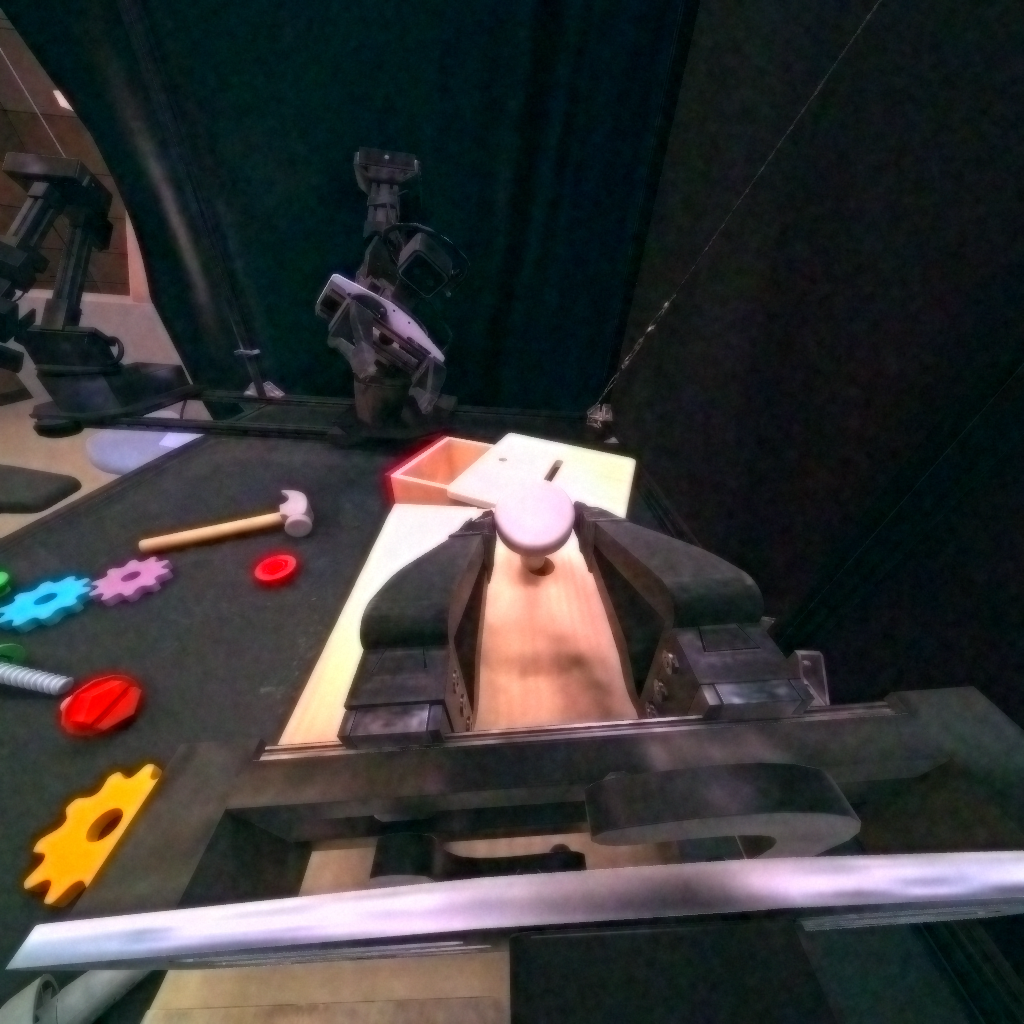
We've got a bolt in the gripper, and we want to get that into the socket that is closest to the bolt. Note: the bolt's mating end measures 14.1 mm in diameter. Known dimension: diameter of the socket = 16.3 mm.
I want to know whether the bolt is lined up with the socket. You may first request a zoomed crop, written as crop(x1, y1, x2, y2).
crop(450, 450, 600, 600)
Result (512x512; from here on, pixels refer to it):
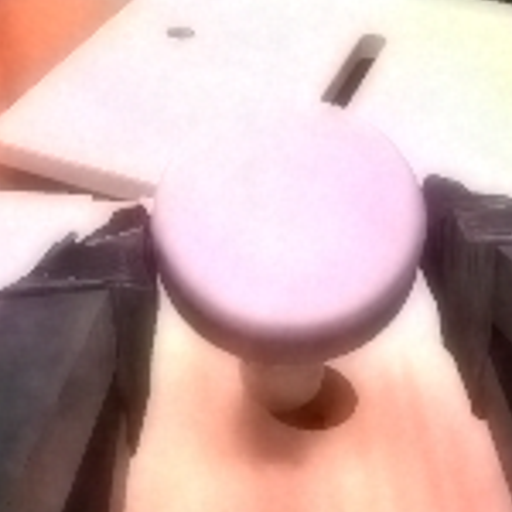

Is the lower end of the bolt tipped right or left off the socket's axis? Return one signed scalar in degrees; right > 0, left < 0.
1

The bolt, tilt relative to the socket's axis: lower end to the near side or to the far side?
far side

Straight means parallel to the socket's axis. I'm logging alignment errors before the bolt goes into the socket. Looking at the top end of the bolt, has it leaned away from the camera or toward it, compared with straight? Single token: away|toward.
toward

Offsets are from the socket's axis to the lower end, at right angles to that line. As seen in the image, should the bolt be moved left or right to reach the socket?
Right

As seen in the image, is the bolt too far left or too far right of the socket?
Too far left

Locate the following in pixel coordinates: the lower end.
[280, 371]

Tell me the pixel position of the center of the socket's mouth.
[308, 394]

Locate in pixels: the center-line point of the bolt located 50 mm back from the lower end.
[287, 227]

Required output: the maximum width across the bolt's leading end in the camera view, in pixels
84 px

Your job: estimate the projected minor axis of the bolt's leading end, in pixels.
79 px

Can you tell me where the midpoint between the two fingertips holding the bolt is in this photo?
[283, 211]

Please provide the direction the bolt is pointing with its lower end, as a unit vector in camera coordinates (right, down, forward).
[0.04, 0.48, 0.88]

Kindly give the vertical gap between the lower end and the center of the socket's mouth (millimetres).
5 mm

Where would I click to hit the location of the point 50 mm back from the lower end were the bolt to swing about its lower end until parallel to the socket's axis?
[317, 104]

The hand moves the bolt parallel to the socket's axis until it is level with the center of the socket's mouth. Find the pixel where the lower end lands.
[278, 391]
